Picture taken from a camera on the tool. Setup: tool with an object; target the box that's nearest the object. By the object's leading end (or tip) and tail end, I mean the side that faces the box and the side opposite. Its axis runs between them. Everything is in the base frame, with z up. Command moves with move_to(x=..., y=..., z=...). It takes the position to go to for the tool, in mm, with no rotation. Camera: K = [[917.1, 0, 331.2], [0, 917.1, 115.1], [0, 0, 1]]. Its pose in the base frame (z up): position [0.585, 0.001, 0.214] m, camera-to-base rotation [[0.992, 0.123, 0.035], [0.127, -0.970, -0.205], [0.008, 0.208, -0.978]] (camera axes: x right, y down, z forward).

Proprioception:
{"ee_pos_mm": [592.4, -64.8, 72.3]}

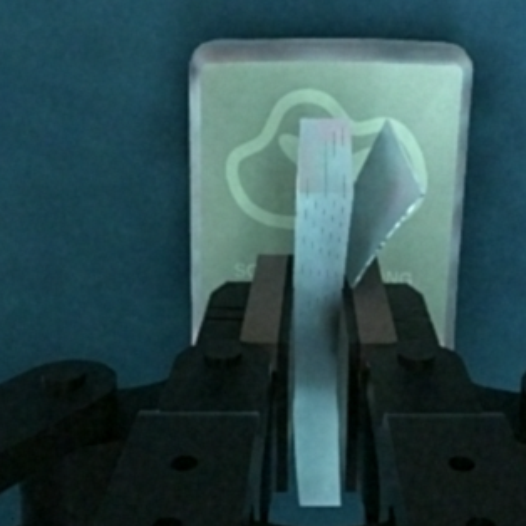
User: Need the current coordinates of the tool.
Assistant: [592.4, -64.8, 72.3]

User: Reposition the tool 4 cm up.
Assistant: move_to(x=592.4, y=-64.8, z=112.3)
